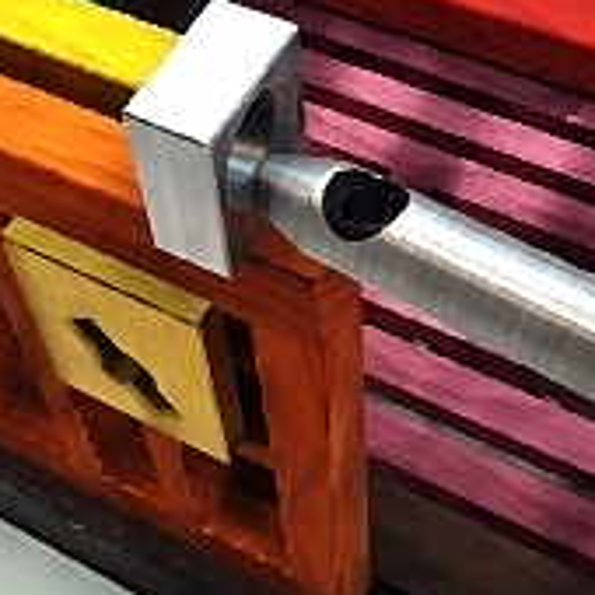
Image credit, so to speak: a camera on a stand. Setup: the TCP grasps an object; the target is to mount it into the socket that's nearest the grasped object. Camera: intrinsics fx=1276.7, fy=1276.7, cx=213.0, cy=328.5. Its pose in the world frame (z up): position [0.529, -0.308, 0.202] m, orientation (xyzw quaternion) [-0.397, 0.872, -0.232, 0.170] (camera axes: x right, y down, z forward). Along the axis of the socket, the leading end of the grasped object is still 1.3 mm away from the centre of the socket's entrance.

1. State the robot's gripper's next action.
Tilt the object's rear end 4° up in the image and 6° farther from the camera, pivoting on its leading end. Move the object 2 mm up in the image. Then slide it straight in.

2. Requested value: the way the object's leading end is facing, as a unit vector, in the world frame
[0.97, 0.23, -0.05]

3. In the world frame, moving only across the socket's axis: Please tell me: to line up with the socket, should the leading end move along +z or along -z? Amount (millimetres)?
2 mm +z

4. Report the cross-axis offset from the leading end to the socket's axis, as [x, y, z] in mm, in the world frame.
[0.6, -1.7, 1.6]

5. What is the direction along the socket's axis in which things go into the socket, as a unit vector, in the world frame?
[0.94, 0.33, -0.01]

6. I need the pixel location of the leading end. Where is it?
[265, 178]

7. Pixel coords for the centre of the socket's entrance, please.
[261, 144]

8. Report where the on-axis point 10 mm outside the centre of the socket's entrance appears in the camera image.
[371, 186]

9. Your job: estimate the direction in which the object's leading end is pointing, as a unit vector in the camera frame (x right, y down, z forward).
[-0.78, -0.44, 0.45]

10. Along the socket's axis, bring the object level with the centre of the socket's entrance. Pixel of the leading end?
[251, 173]
